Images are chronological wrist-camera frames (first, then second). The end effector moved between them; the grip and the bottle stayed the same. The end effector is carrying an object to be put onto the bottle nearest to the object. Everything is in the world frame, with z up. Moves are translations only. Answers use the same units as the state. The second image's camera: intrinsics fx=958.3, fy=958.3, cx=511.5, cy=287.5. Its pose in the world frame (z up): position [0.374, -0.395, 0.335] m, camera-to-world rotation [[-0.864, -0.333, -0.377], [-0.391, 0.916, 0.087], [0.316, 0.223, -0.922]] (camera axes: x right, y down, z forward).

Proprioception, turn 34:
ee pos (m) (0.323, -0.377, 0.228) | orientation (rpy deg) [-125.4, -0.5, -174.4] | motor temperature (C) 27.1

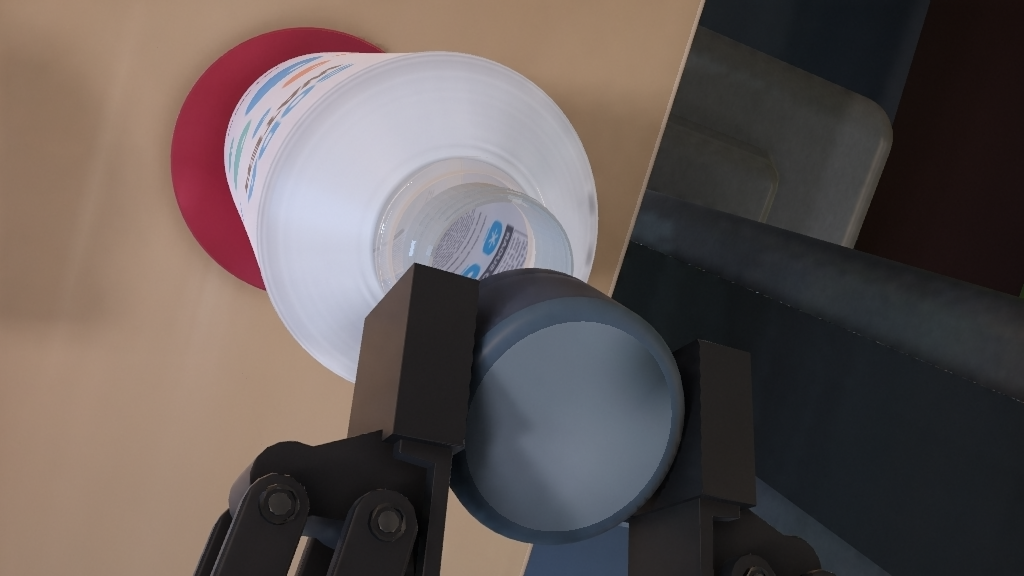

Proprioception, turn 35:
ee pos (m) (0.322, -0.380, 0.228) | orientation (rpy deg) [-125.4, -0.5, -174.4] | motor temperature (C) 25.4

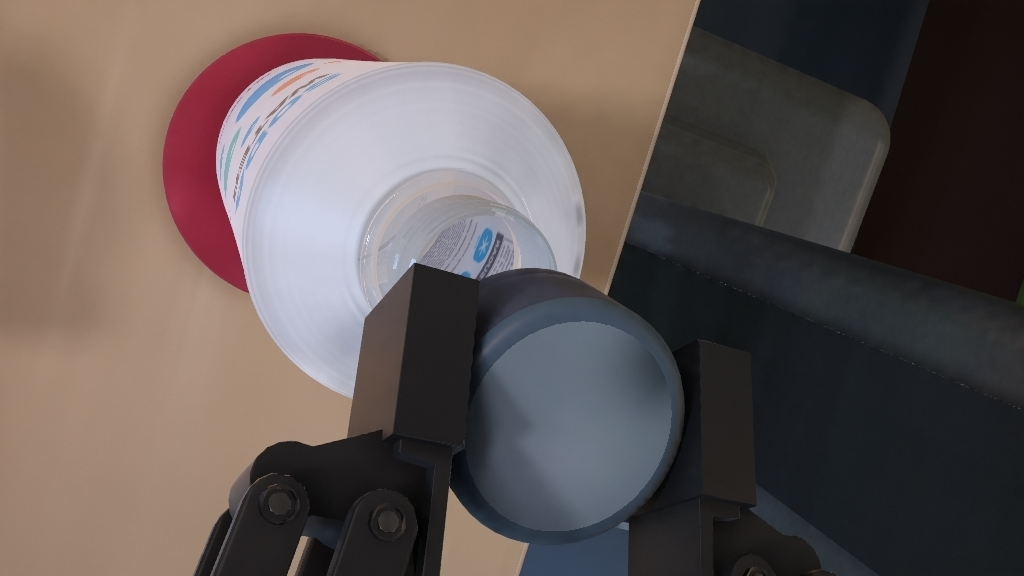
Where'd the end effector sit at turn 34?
(0.323, -0.377, 0.228)
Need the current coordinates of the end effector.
(0.322, -0.380, 0.228)
